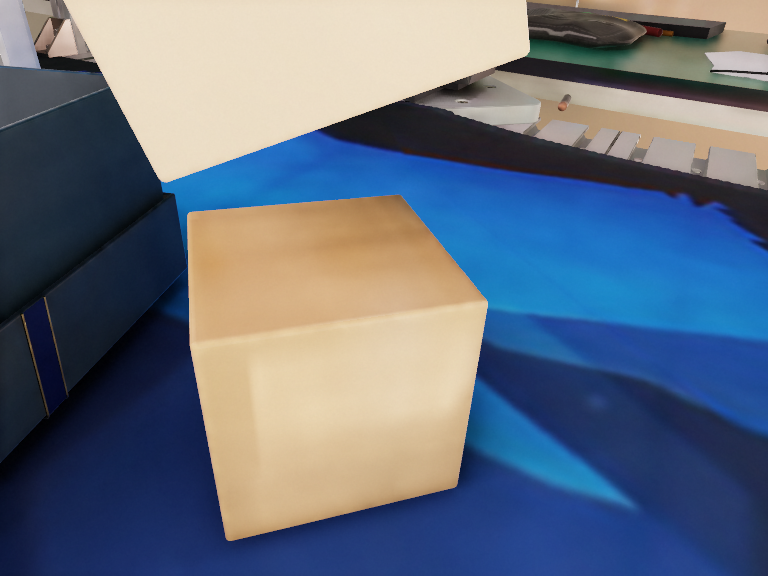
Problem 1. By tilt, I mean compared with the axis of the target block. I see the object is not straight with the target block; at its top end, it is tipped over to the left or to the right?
It is tipped to the left.
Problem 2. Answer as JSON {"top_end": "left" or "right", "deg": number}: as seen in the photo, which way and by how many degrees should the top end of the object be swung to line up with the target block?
{"top_end": "right", "deg": 16}
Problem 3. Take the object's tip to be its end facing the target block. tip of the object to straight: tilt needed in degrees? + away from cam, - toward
-3°
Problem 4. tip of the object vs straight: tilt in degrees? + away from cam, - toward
+3°
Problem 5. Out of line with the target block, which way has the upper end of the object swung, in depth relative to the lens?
Toward the lens
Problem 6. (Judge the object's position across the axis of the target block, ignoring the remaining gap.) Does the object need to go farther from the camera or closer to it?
Farther from the camera, by 3.6 mm.
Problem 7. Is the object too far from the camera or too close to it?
Too close to the camera, by 3.6 mm.
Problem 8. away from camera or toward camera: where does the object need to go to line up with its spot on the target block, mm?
away from camera, 3.6 mm
